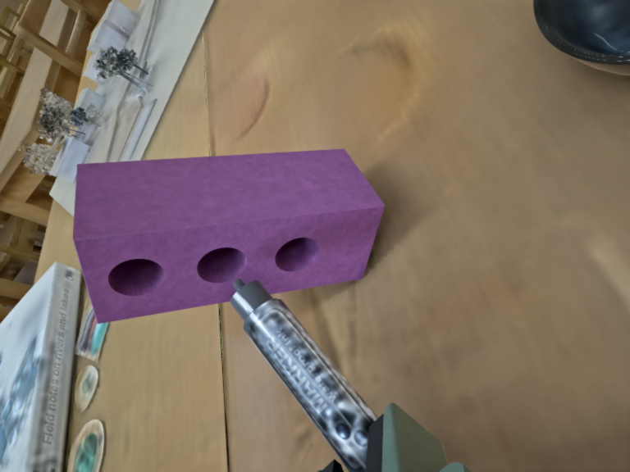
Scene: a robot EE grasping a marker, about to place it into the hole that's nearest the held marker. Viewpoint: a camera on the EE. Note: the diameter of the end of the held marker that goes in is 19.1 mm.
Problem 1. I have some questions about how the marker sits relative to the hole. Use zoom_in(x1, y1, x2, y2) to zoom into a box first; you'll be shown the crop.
zoom_in(170, 200, 430, 460)
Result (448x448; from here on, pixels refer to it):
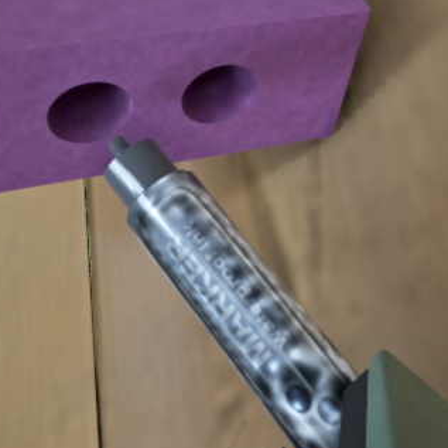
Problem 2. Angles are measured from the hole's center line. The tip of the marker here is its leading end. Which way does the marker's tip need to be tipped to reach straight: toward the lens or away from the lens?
Away from the lens, by 16°.
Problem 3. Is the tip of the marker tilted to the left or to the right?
The tip is tilted to the left.
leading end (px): x=112, y=138
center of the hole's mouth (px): x=90, y=113
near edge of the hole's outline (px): x=81, y=84
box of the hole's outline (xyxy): [46, 82, 132, 143]
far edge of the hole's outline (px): x=98, y=140
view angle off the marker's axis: 67°
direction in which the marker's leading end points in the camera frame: [-0.63, -0.69, 0.36]
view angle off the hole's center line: 47°
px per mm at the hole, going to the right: 4.1
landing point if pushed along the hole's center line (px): x=103, y=108
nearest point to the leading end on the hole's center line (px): x=98, y=143
